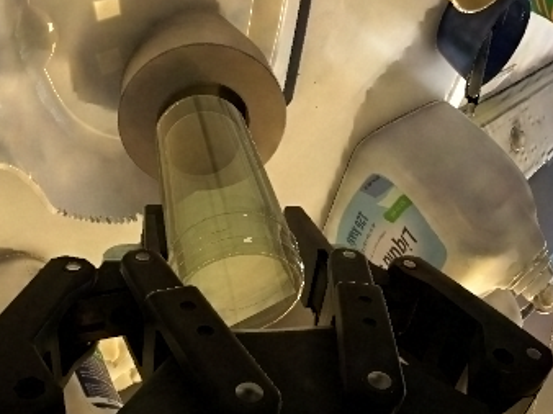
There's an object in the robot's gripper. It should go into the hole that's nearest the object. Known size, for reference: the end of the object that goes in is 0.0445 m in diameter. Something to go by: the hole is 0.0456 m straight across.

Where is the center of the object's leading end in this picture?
(200, 134)
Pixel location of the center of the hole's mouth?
(203, 124)
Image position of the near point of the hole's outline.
(197, 81)
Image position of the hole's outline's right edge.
(249, 118)
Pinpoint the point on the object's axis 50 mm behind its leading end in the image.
(216, 198)
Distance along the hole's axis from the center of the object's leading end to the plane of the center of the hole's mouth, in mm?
3.8 mm
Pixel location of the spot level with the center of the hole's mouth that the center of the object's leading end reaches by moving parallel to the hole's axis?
(199, 130)
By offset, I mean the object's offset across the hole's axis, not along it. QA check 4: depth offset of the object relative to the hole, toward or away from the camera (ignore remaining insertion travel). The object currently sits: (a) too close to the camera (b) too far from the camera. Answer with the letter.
b
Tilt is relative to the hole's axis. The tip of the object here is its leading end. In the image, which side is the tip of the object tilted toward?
Left
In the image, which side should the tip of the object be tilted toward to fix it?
Right
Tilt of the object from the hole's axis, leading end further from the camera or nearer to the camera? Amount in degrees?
Further, 1°
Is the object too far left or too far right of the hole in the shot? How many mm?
Left, 2.0 mm
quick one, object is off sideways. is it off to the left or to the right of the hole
to the left
